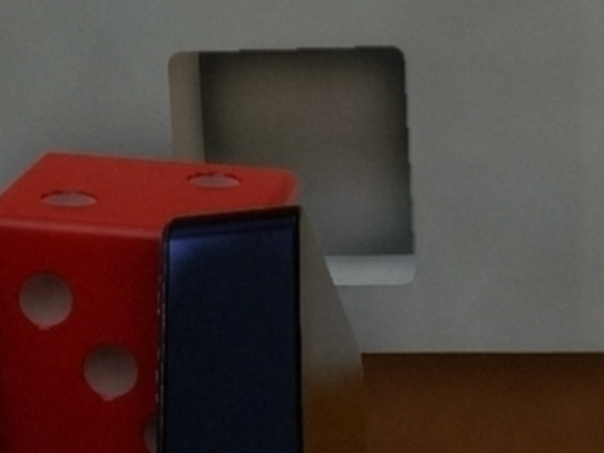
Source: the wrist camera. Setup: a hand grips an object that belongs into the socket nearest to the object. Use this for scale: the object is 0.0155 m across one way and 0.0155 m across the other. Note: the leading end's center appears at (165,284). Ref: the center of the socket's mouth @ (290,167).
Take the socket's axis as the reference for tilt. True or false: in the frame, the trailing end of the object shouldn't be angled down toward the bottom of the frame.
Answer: True
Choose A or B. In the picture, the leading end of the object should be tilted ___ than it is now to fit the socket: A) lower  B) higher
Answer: A
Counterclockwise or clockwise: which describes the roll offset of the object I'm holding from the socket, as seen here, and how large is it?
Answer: Clockwise, 6°.
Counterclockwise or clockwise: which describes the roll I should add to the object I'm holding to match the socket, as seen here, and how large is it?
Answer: Counterclockwise, 6°.
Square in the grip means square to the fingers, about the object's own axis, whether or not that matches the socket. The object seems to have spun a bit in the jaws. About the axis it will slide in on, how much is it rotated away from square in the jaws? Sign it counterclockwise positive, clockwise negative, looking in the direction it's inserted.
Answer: -10°
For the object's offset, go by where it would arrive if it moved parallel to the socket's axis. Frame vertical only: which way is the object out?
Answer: Toward the bottom
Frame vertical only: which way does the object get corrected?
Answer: Toward the top
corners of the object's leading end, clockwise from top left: (41,147), (300,167), (289,420), (35,397)
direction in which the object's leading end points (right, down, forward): [0.13, -0.18, 0.98]
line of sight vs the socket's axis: 16 degrees
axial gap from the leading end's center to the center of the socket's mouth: 29.1 mm
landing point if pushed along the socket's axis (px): (265,188)
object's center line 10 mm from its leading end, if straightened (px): (120,328)
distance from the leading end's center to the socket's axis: 2.4 mm
